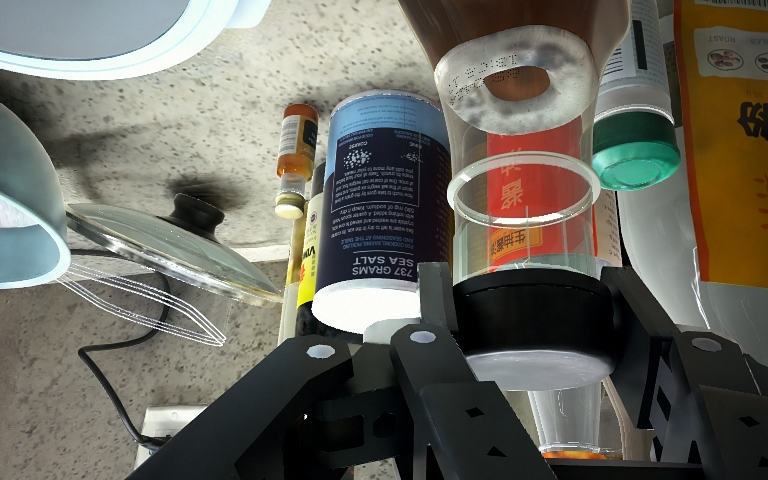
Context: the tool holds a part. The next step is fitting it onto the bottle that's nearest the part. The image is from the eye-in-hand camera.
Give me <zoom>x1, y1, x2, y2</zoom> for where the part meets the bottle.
<zoom>410, 170, 720, 480</zoom>
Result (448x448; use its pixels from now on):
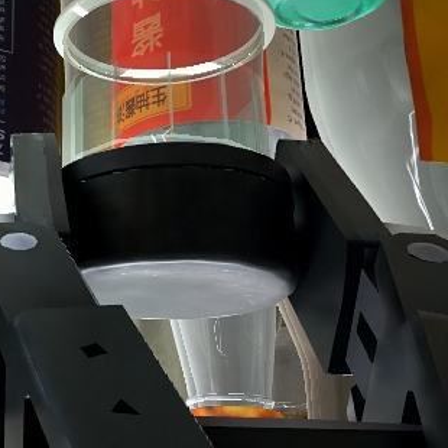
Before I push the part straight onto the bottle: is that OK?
Yes. It's lined up and straight, so slide it straight on.
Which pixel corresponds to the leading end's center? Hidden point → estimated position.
[166, 186]
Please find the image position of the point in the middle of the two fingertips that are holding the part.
[159, 188]
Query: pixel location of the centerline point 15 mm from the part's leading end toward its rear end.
[171, 274]
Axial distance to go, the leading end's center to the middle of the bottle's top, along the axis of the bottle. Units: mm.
2.1 mm
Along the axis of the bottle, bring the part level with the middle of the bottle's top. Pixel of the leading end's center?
[165, 174]
